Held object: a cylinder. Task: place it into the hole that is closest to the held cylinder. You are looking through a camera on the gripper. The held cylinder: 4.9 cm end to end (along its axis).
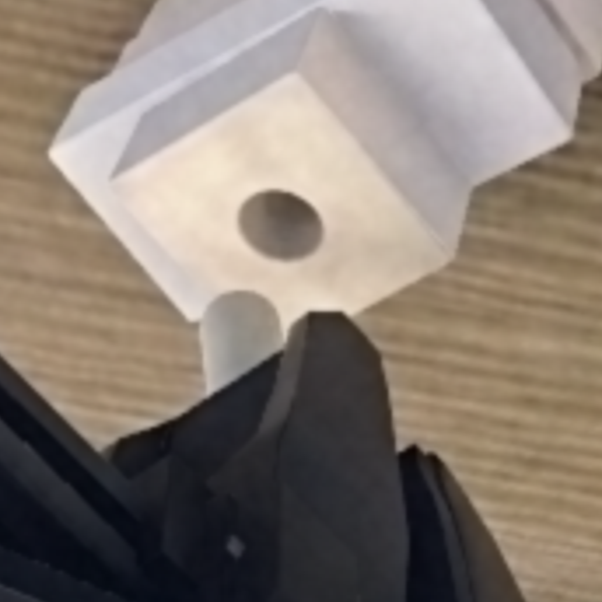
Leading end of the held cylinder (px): [240, 326]
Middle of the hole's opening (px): [280, 226]
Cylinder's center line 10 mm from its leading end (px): [247, 369]
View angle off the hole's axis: 39°
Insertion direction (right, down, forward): [0.18, -0.57, 0.80]
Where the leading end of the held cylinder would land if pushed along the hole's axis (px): [272, 239]
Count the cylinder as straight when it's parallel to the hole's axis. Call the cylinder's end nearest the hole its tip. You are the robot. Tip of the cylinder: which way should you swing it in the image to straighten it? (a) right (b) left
a
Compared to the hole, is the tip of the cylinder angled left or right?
Left.
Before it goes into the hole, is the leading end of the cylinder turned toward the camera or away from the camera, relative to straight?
away
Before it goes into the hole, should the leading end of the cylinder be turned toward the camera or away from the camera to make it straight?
toward
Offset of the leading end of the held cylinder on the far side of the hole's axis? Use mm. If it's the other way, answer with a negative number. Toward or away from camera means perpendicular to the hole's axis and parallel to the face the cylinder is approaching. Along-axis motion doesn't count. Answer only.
2.1
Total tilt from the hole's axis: 22°
